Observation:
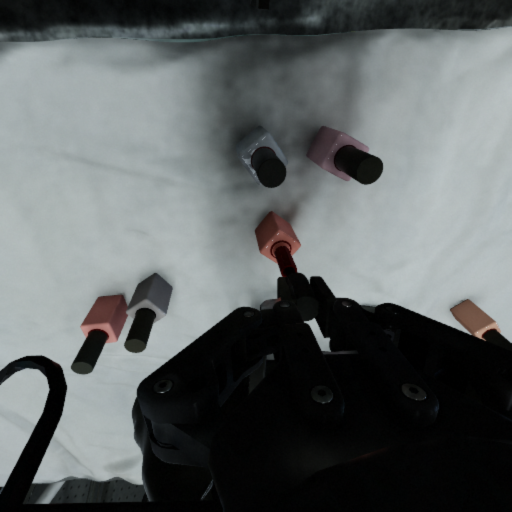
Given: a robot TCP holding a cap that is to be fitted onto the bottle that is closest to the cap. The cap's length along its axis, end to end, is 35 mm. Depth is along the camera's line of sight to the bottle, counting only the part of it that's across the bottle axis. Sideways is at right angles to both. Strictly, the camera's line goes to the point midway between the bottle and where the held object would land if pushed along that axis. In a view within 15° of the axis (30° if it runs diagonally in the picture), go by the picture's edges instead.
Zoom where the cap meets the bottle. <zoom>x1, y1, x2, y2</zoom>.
<zoom>260, 240, 370, 350</zoom>
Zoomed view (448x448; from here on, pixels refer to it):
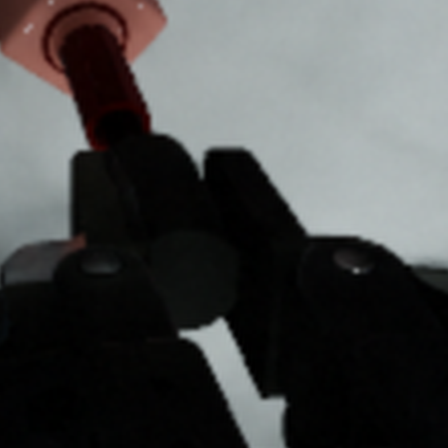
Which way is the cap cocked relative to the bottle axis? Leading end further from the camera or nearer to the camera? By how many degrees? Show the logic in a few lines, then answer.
If it were straight, the cap would be seen about 41° from end-on
It's seen about 27° from end-on
Its back end leans 41 - 27 = 14° nearer to the camera, so its leading end points further from the camera
Final answer: 14° further
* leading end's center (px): (146, 176)
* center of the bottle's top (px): (119, 130)
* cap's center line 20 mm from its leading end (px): (166, 232)
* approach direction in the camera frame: [-0.11, -0.53, 0.84]
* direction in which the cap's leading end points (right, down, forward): [-0.02, -0.33, 0.95]
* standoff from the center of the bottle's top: 14.3 mm
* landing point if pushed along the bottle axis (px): (127, 128)
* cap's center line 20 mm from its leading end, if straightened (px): (176, 255)
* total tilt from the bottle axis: 14°
